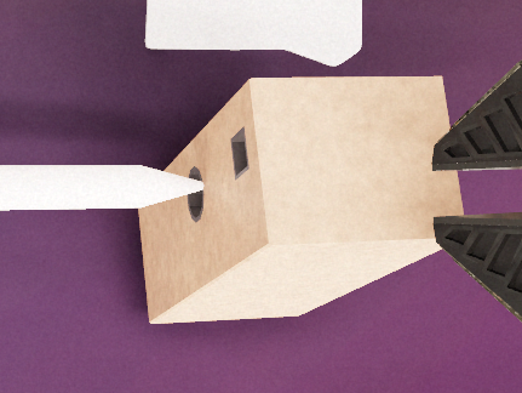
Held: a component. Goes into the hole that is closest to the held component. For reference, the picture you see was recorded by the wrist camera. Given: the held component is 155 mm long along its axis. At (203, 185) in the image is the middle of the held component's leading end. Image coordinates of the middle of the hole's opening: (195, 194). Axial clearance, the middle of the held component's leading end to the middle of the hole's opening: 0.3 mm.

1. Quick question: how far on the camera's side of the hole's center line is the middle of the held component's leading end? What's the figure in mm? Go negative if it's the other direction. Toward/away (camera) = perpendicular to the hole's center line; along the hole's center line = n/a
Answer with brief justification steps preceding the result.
Leading end at (203, 185), hole at (195, 194)
Gap along the axis ≈ 0.3 mm
Pushed straight in, it lands at (204, 185)
Its miss has a component of 9.3 px toward the camera
Scale that way ≈ 1.45 px/mm
Offset = 9.3 / 1.45 = 6.4 mm
Final answer: 6.4
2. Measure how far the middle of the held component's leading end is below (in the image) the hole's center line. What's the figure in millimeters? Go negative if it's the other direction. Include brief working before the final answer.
Leading end at (203, 185), hole at (195, 194)
Gap along the axis ≈ 0.3 mm
Pushed straight in, it lands at (204, 185)
Its miss has a component of 8.4 px up in the image
Scale that way ≈ 4.76 px/mm
Offset = 8.4 / 4.76 = 1.8 mm
Final answer: -1.8
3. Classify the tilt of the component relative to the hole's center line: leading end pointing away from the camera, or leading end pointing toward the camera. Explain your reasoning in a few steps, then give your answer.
If it were straight, the component would be seen about 72° from end-on
It's seen about 58° from end-on
Its rear end leans 72 - 58 = 14° toward the camera, so its leading end points away from the camera
Final answer: Away
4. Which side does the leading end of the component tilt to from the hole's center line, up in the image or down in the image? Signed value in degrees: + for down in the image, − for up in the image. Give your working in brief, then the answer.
Leading end at (203, 185)
30 mm back along its center line: (74, 187)
If it were straight, that would be at (61, 190)
The difference has a component of 2.4 px up in the image
At about 5.01 px/mm, that's 2.4 / 5.01 = 0.5 mm
Its rear end leans asin(0.5 / 30) = 1° that way, so its leading end points down in the image
Final answer: 1
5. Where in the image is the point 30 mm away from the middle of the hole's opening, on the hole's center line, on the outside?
(57, 198)
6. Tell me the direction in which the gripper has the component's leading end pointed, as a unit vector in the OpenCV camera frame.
[0.89, -0.02, 0.46]
